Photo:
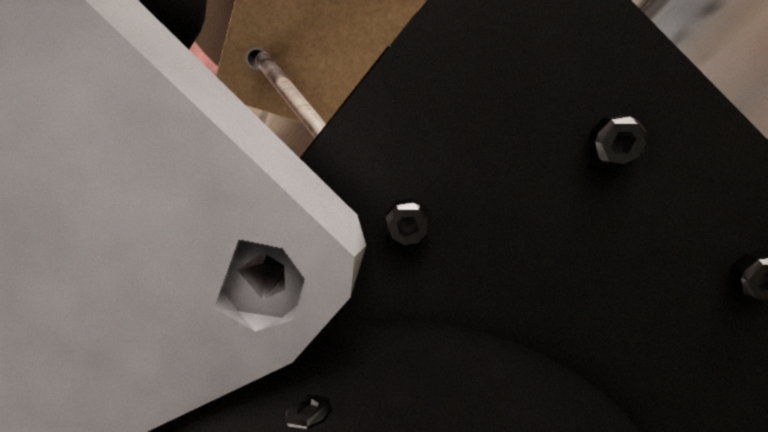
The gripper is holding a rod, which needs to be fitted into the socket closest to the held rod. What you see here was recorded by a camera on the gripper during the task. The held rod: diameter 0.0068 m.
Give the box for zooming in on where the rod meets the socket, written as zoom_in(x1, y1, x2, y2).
zoom_in(220, 20, 320, 120)
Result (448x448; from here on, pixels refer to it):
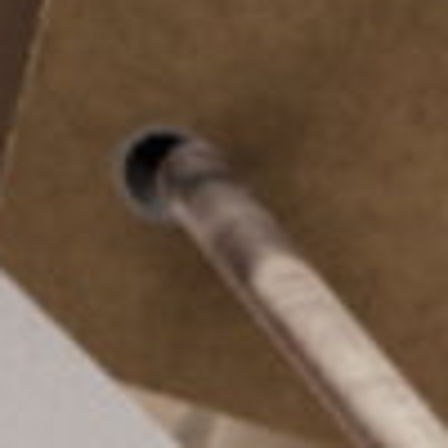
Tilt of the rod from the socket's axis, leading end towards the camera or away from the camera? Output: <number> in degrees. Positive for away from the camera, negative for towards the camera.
-5.3
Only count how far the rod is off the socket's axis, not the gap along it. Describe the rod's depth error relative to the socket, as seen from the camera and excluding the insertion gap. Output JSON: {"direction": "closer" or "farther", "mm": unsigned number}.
{"direction": "closer", "mm": 1.5}
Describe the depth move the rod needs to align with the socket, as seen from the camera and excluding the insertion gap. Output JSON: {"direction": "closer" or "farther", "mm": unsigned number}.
{"direction": "farther", "mm": 1.5}
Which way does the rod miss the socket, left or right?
right
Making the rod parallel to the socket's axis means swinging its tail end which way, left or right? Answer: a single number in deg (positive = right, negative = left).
-25.4
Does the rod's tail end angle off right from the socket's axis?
Yes
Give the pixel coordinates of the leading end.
(189, 175)
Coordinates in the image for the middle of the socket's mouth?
(167, 175)
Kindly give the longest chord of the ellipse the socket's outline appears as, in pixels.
90
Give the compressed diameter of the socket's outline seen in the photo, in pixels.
80
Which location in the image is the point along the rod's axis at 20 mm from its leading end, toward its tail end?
(275, 281)
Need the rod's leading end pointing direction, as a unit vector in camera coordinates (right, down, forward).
[-0.53, -0.66, 0.53]
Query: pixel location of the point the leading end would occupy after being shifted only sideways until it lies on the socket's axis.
(165, 186)
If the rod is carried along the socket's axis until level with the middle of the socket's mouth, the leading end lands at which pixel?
(190, 165)
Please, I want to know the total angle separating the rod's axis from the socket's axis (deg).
25.9
